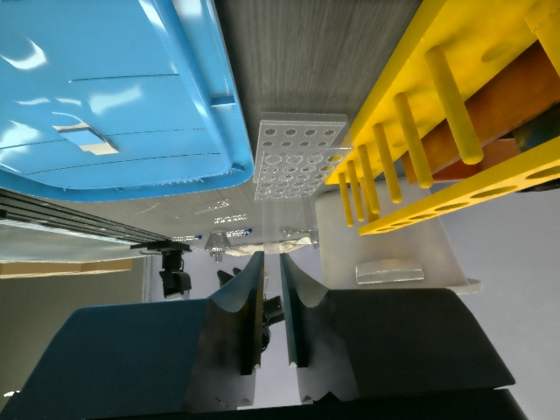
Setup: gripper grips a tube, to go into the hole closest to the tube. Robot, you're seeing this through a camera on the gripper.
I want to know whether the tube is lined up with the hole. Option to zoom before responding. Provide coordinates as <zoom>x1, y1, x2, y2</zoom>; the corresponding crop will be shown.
<zoom>200, 150, 320, 270</zoom>
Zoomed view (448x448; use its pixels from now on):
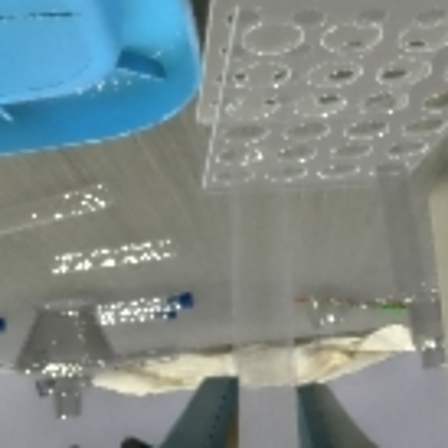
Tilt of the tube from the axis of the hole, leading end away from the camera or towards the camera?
away
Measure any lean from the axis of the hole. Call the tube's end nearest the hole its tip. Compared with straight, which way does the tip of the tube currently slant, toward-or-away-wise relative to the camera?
Away from the camera
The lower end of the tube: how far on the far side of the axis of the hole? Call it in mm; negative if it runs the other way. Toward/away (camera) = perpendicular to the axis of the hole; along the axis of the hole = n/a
0.3
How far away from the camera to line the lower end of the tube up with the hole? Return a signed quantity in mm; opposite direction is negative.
-0.3
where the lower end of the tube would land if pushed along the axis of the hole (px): (245, 43)
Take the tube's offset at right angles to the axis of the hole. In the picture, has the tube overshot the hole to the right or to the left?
It has overshot to the left.
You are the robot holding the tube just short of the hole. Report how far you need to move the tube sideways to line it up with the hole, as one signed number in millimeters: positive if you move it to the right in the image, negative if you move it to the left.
+6.2 mm
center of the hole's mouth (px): (273, 39)
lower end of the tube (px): (257, 148)
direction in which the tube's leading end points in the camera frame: [-0.05, -0.90, 0.43]
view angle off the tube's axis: 59 degrees
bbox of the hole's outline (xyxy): [243, 24, 303, 54]
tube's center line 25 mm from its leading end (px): (260, 253)
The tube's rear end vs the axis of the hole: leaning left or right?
left
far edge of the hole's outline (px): (274, 53)
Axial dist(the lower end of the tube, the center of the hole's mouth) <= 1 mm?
no
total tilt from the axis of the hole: 11 degrees
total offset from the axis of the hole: 6.2 mm
